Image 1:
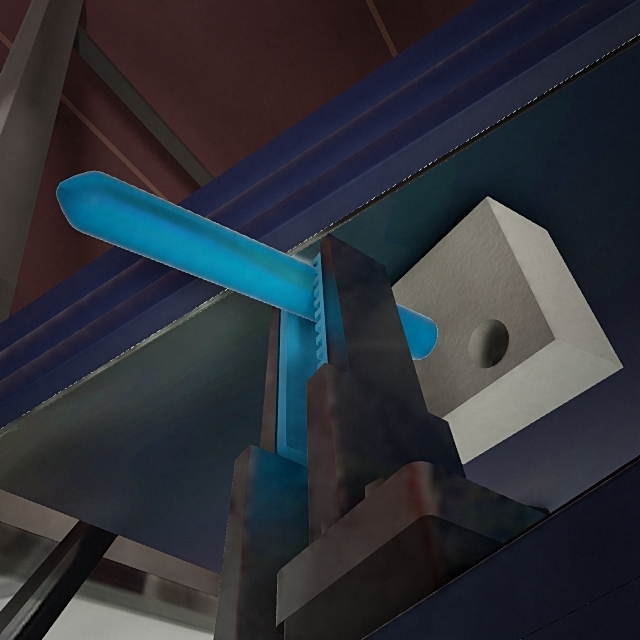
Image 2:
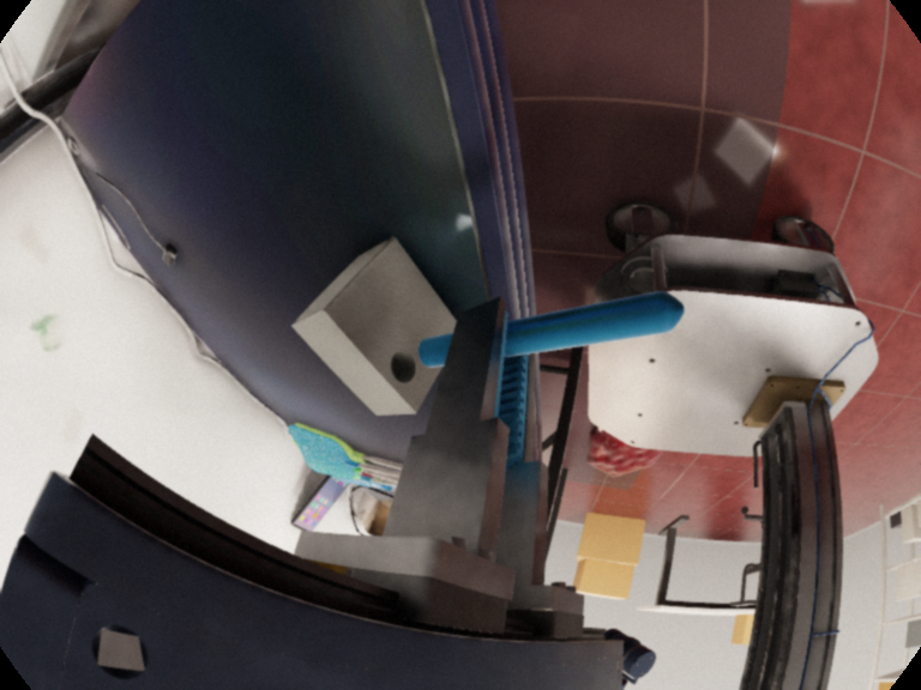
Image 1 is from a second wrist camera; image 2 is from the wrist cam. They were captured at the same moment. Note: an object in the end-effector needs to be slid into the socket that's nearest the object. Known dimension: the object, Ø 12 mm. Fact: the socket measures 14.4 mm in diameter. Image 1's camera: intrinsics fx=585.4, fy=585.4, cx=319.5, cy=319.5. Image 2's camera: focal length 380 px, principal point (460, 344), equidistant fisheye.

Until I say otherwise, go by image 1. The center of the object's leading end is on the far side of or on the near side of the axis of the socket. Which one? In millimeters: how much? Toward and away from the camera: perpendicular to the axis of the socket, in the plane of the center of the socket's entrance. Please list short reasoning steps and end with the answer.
Image 1: leading end at (421, 338), socket at (487, 343)
Image 2: leading end at (428, 352), socket at (403, 366)
Let g be the gap along the axis, d the offset away from image 1's camera, and s the offset downward in image 1
s ≈ 5.1 mm
In image 1 it looks 16.4 mm out along the axis: 0.68 g + 0.73 d - 0.02 s = 16.4
In image 2 it looks -3.7 mm across the axis (down is positive): -0.98 d - 0.2 s = -3.7
Solving: g = 21.3 mm, d = 2.7 mm
Answer: Far side, 2.7 mm
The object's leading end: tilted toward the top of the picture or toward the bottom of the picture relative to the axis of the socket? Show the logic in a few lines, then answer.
Leading end at (421, 338)
50 mm back along its center line: (265, 274)
If it were straight, that would be at (261, 281)
The difference has a component of 8.7 px toward the top of the picture
At about 4.45 px/mm, that's 8.7 / 4.45 = 2.0 mm
Its back end leans asin(2.0 / 50) = 2° that way, so its leading end points toward the bottom of the picture
Answer: Down
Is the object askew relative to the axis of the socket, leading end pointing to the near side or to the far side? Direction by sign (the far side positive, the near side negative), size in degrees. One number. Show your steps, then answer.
If it were straight, the object would be seen about 49° from end-on
It's seen about 48° from end-on
Its back end leans 49 - 48 = 1° to the near side, so its leading end points to the far side
Answer: 1
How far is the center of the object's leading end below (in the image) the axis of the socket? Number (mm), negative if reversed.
5.1
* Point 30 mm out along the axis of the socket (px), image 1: (410, 314)
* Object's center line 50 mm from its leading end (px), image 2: (542, 333)
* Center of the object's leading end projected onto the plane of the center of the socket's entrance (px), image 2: (394, 359)
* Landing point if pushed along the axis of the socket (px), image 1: (474, 357)
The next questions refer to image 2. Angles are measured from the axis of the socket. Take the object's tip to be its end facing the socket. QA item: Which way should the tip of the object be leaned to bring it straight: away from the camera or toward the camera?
The tip should be leaned 2° away from the camera.
